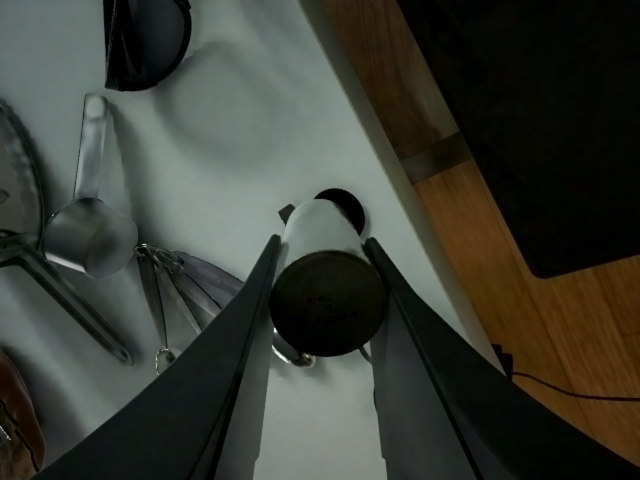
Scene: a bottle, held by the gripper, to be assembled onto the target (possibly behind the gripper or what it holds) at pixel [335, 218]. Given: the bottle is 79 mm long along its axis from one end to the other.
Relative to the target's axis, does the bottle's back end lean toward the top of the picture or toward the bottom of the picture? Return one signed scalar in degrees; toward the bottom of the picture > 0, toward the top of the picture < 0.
-2.9
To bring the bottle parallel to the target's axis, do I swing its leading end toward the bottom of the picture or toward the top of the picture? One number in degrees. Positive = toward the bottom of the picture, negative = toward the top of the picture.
-2.9
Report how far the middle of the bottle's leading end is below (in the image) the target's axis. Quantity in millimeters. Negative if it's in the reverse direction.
-0.3
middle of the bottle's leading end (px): (319, 232)
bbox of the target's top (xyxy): [309, 188, 364, 246]
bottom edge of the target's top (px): (335, 246)
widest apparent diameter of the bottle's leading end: 67 px
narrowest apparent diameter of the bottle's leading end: 64 px
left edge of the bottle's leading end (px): (285, 231)
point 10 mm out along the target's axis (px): (328, 222)
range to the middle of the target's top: 19.8 cm
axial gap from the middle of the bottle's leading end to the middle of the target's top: 27.6 mm
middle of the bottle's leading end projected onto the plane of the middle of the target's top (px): (339, 217)
